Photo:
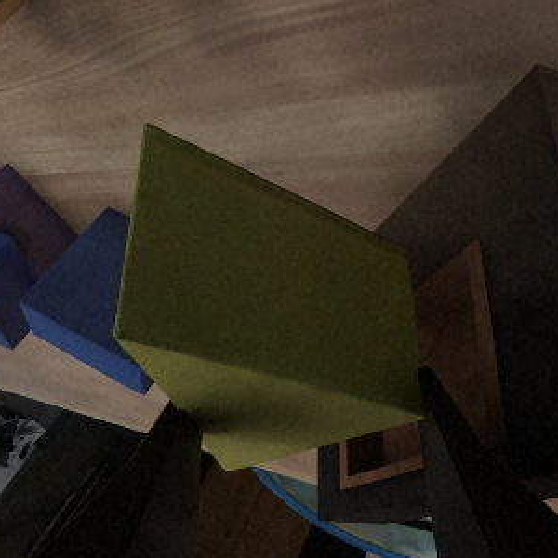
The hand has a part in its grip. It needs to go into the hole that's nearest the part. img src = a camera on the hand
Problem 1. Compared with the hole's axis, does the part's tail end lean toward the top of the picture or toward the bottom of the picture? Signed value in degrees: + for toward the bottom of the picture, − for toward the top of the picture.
-5

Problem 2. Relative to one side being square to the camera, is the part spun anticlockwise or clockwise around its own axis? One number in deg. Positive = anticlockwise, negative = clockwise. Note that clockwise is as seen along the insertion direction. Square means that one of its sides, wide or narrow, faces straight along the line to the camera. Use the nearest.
24

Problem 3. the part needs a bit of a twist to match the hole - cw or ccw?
cw

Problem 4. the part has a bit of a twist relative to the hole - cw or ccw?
ccw

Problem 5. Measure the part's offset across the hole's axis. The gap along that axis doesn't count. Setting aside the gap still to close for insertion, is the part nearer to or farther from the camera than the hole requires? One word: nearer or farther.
nearer

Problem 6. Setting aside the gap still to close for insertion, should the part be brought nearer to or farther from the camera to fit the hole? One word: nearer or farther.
farther

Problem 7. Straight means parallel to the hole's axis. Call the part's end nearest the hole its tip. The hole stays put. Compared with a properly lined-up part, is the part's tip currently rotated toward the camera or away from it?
The tip is rotated 20° away from the camera.

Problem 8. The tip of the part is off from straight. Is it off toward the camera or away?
away
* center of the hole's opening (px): (400, 381)
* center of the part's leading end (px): (312, 369)
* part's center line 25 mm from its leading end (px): (235, 349)
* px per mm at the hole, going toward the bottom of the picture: 3.7
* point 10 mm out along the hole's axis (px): (368, 377)
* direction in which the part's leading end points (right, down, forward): [0.75, 0.33, 0.57]
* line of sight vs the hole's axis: 62°
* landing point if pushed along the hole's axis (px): (405, 381)
